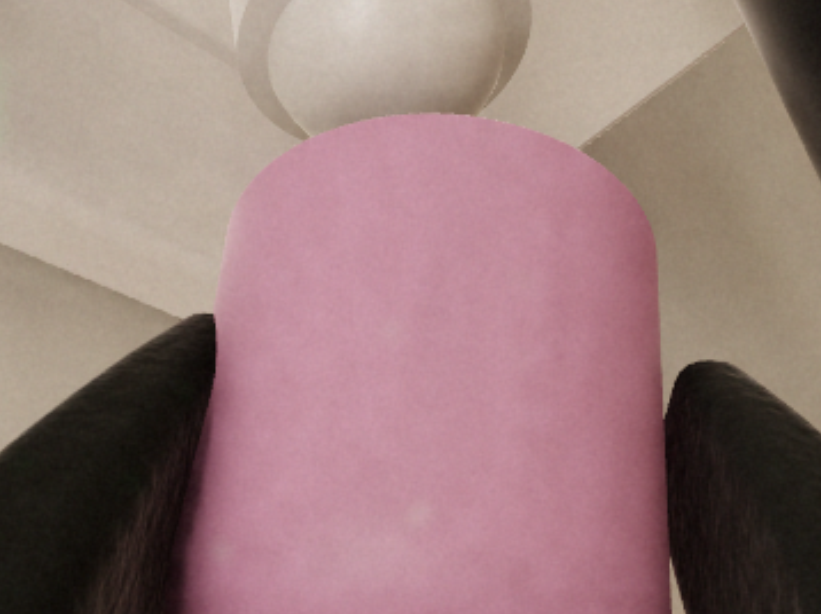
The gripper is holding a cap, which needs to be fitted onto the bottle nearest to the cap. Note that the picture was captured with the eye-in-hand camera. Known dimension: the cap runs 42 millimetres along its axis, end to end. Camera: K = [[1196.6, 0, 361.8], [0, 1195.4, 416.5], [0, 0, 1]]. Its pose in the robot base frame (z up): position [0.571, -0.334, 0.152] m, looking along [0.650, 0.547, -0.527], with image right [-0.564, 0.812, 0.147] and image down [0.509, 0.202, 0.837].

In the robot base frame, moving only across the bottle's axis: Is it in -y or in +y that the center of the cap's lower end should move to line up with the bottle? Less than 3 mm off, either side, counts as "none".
none
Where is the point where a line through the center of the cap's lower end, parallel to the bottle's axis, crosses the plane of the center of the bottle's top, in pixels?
x=399, y=103
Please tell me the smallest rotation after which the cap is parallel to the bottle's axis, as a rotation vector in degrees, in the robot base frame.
[-11, -8, 0]
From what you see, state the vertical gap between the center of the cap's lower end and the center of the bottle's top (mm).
20.5 mm
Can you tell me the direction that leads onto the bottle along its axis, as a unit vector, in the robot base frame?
[0.00, 0.00, -1.00]
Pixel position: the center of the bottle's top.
x=403, y=123
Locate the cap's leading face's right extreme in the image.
x=657, y=255
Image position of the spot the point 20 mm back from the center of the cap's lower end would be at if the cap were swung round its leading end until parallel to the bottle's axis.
x=484, y=467
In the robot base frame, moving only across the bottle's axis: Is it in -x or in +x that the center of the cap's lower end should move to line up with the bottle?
+x
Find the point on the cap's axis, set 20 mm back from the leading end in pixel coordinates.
x=424, y=470
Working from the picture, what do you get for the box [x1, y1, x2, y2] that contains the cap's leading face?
[226, 111, 657, 386]
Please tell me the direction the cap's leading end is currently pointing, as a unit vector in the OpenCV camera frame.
[0.09, -0.85, 0.52]
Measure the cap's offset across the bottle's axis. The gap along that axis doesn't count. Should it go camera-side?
No.
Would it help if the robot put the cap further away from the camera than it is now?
Yes
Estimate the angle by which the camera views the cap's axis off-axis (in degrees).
51 degrees
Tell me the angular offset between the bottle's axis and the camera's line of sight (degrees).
45 degrees
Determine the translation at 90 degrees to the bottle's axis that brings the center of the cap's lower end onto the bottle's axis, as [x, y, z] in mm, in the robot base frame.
[1.8, 1.9, 0.0]
